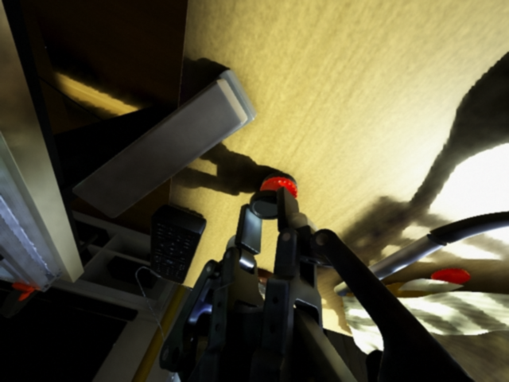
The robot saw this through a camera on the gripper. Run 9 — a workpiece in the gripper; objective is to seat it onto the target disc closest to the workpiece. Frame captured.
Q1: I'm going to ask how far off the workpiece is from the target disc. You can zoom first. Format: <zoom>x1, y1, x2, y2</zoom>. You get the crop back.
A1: <zoom>210, 150, 310, 250</zoom>
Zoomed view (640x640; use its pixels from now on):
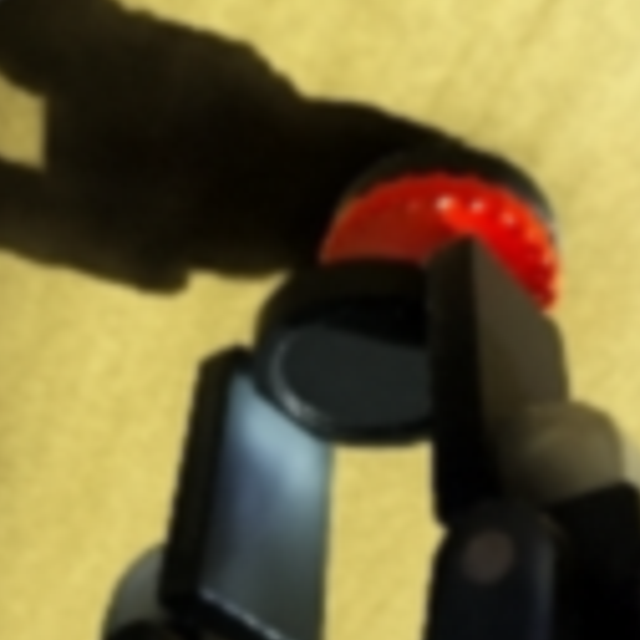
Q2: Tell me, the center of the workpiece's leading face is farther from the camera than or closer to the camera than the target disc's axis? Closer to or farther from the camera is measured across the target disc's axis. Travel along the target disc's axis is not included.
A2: Farther
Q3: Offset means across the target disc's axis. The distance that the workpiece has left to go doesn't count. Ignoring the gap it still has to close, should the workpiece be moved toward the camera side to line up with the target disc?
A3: Yes
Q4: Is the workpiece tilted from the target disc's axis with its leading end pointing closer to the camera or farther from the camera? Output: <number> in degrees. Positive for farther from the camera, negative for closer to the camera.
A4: -8
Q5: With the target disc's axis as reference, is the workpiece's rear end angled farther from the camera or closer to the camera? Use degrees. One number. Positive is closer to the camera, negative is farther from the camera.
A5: -8
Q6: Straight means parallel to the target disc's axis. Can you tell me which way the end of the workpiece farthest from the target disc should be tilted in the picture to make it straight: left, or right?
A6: Left
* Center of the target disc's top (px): [435, 296]
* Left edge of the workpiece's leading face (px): [253, 337]
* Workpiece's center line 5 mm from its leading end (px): [373, 369]
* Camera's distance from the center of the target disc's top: 13.7 cm
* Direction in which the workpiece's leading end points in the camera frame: [0.07, -0.71, 0.70]
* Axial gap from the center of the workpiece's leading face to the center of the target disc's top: 6 mm
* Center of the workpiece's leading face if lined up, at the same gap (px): [435, 325]
